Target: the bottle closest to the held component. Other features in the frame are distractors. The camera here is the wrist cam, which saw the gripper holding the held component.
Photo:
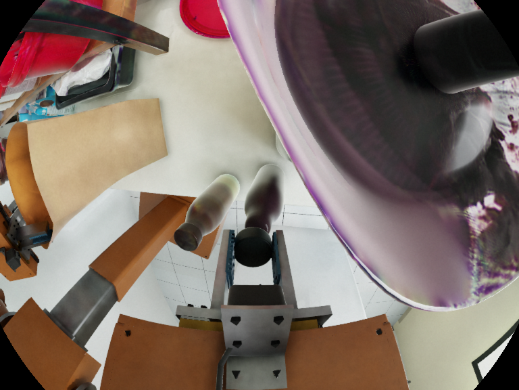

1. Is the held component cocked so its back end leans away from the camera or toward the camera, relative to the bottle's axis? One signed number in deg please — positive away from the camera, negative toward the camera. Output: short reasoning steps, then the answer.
Leading end at [252, 242]
10 mm back along its center line: [252, 249]
If it were straight, that would be at [250, 249]
The difference has a component of 0.5 px toward the camera
At about 0.94 px/mm, that's 0.5 / 0.94 = 0.5 mm
Its back end leans asin(0.5 / 10) = 3° that way, so its leading end points away from the camera
=> -3

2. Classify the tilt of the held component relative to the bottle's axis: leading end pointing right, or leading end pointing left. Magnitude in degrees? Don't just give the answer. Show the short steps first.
Leading end at [252, 242]
10 mm back along its center line: [252, 249]
If it were straight, that would be at [250, 249]
The difference has a component of 2.0 px right
At about 1.24 px/mm, that's 2.0 / 1.24 = 1.6 mm
Its back end leans asin(1.6 / 10) = 9° that way, so its leading end points left
=> Left, 9°

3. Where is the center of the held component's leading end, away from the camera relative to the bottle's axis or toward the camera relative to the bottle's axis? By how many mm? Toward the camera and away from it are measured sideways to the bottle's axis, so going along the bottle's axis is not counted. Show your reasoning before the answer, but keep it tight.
Leading end at [252, 242], bottle at [256, 230]
Gap along the axis ≈ 27.9 mm
Pushed straight on, it lands at [257, 225]
Its miss has a component of 5.5 px toward the camera
Scale that way ≈ 0.85 px/mm
Offset = 5.5 / 0.85 = 6.5 mm
=> Toward, 6.5 mm

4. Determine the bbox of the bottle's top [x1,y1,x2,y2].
[246, 221, 267, 239]

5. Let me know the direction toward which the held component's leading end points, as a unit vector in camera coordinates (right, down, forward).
[-0.04, -0.38, 0.92]

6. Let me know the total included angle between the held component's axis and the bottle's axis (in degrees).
10°
